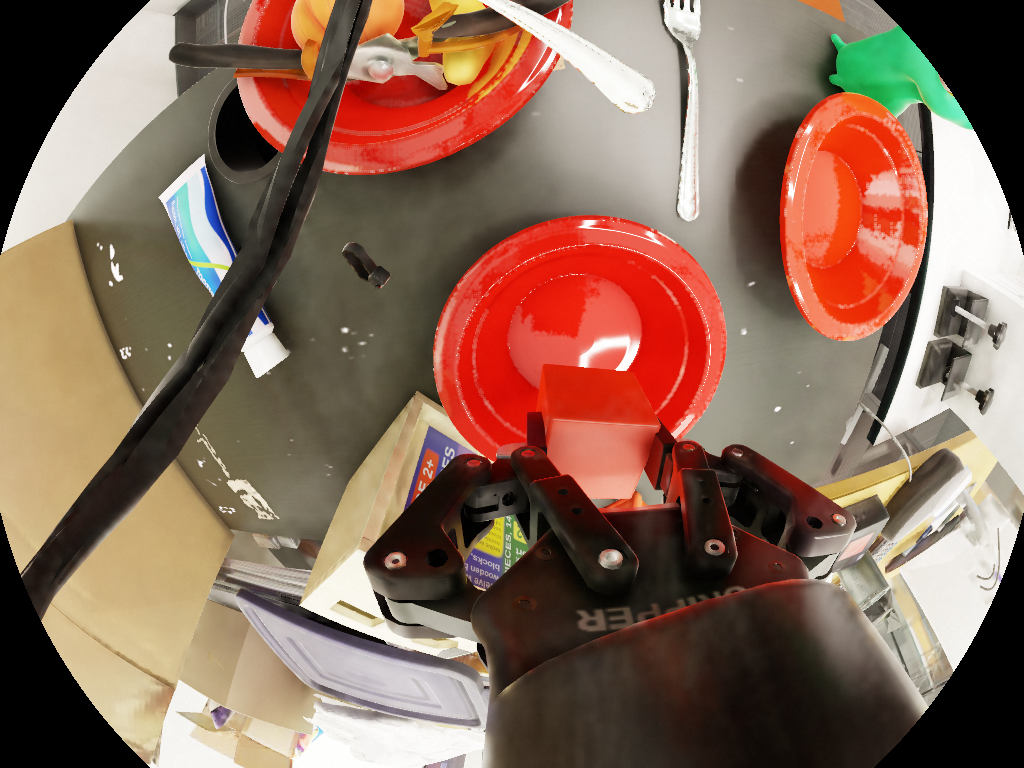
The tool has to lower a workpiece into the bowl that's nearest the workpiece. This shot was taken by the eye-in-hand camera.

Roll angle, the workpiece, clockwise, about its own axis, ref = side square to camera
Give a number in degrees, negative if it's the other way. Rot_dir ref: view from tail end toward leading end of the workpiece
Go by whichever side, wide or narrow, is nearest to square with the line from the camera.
23
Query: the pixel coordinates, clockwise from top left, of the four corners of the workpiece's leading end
[542, 362], [633, 370], [613, 440], [531, 435]
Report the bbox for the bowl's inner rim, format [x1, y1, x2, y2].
[458, 246, 707, 469]
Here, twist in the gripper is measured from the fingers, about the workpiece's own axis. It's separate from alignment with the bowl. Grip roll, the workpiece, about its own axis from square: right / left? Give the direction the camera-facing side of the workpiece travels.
right
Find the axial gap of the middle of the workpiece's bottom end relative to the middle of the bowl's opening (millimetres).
20 mm
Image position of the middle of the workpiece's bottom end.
[581, 404]
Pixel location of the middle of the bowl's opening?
[588, 377]
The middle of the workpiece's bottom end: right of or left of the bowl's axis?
left
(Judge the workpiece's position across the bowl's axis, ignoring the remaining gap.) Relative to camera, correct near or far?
Near
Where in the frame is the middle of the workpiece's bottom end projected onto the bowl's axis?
[595, 398]
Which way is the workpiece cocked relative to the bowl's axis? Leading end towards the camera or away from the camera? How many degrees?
away, 2 deg
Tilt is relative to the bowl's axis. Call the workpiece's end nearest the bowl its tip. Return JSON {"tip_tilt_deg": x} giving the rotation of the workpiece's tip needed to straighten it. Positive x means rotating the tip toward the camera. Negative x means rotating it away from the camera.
{"tip_tilt_deg": 2}
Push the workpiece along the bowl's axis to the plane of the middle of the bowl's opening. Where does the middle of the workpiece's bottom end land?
[575, 383]
